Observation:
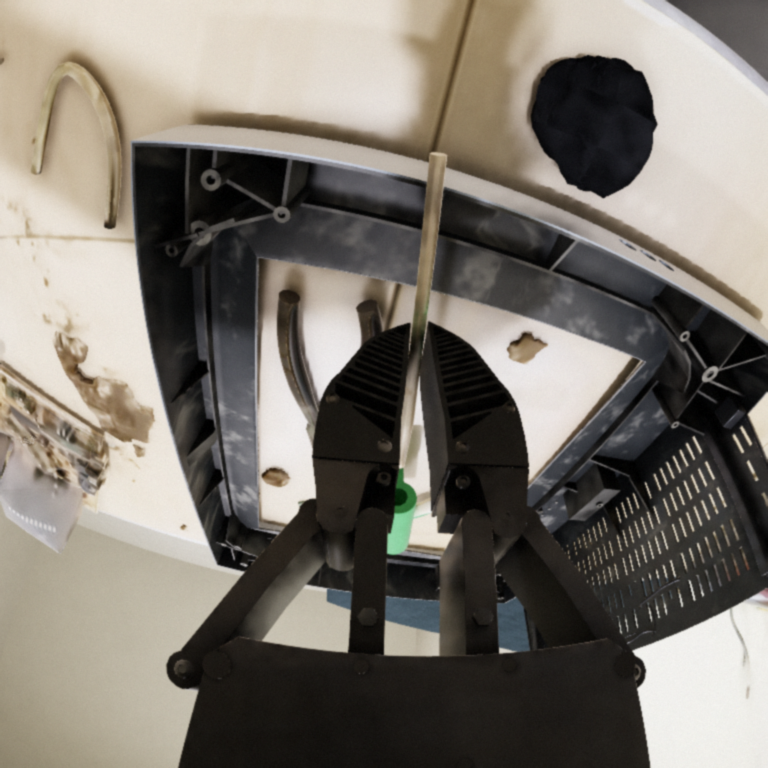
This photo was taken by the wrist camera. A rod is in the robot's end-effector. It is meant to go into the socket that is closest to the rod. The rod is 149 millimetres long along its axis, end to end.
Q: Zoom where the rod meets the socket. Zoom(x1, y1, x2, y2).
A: zoom(350, 420, 460, 530)
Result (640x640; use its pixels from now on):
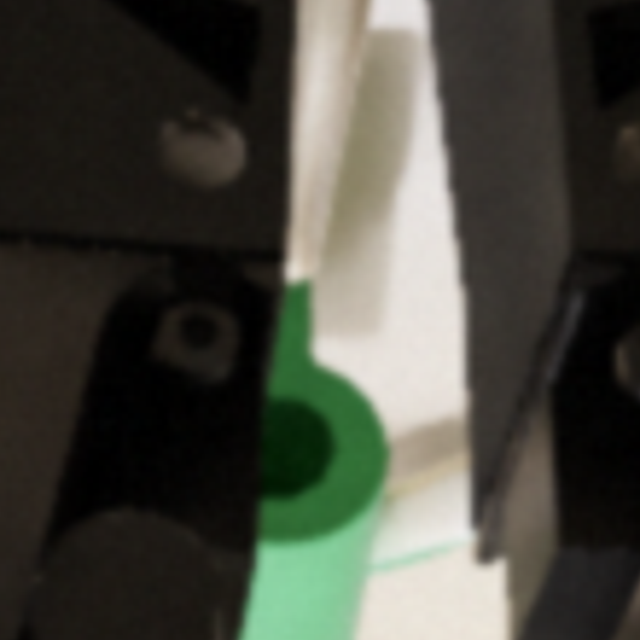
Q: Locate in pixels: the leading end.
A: [295, 262]
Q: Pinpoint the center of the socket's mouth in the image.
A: [276, 447]
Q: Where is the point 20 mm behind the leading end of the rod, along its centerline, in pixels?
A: [313, 128]
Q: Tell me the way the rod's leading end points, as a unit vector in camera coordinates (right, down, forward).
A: [-0.04, 0.71, 0.70]
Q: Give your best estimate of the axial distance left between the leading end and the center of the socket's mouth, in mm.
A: 25.7 mm
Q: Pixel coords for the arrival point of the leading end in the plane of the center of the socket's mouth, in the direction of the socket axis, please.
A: [280, 411]
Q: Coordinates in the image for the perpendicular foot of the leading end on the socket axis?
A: [291, 301]
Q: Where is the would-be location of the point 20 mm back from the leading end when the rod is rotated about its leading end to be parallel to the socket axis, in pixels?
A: [308, 123]
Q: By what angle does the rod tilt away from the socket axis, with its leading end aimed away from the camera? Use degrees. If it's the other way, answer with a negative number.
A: 1.5
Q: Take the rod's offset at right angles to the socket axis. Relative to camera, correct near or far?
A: Near
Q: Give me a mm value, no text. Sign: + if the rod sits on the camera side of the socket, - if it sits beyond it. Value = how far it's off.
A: -4.2
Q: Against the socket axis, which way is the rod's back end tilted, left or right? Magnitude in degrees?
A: right, 1.4°
